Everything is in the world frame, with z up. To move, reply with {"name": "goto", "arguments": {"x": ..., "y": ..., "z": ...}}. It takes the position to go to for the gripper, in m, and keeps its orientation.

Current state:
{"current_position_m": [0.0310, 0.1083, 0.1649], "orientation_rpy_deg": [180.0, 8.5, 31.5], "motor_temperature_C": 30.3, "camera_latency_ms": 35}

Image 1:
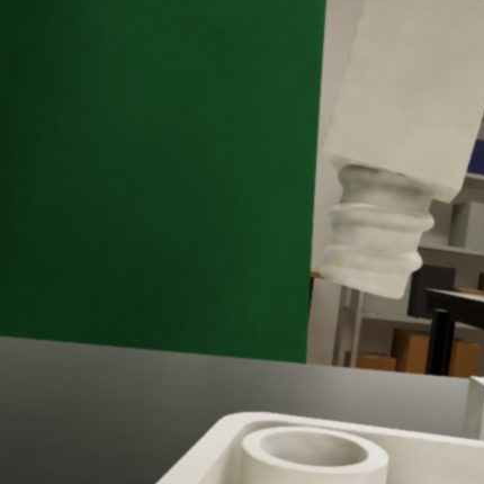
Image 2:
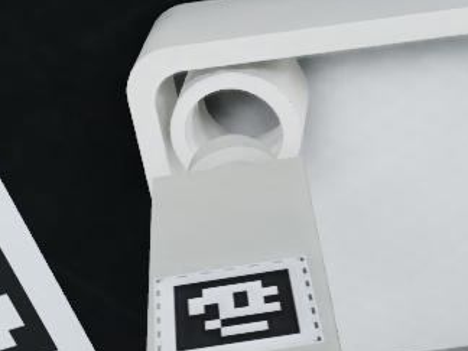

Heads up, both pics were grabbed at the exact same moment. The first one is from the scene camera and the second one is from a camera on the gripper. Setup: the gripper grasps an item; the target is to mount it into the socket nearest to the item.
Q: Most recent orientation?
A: [180.0, 8.5, 31.5]
